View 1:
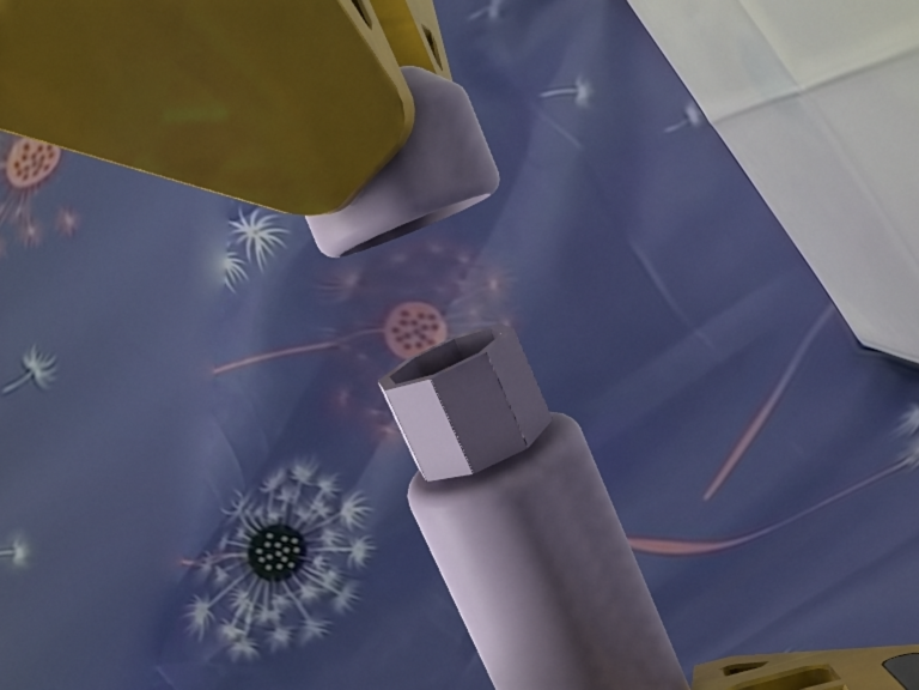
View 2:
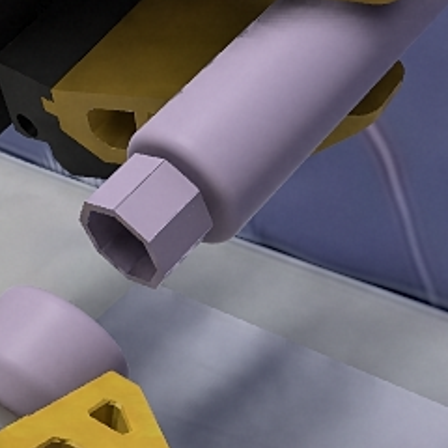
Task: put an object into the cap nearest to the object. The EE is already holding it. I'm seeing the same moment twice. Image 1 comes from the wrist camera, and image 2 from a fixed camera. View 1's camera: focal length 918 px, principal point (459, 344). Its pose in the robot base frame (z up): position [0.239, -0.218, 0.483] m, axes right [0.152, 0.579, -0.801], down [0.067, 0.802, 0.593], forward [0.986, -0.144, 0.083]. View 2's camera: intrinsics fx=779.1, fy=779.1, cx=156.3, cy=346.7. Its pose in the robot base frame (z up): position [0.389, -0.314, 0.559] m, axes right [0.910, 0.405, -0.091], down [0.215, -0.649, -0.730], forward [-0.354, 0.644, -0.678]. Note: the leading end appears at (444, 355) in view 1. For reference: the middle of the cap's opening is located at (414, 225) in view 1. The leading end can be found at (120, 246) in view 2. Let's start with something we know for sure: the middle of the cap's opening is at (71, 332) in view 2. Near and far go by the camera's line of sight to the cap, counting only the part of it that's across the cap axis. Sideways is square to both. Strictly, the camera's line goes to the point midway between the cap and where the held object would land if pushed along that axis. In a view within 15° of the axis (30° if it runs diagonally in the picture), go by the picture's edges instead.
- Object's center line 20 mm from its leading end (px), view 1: (513, 509)
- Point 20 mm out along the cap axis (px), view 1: (483, 390)
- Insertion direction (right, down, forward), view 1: [-0.38, -0.92, -0.07]
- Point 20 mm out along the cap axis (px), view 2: (147, 233)
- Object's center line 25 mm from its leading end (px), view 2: (224, 142)
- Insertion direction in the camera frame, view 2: [-0.54, 0.76, -0.38]
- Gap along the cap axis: 15 mm
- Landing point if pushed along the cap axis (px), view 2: (62, 321)
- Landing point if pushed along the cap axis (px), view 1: (393, 233)
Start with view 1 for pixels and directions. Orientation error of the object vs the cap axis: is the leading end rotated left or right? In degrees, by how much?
1° left
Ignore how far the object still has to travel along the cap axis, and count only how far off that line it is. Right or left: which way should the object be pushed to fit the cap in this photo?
It should be pushed to the right.
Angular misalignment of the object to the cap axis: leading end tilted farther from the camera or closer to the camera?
Closer
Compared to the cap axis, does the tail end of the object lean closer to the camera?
No
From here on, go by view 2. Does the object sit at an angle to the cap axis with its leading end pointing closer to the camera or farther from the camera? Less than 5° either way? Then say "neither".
neither
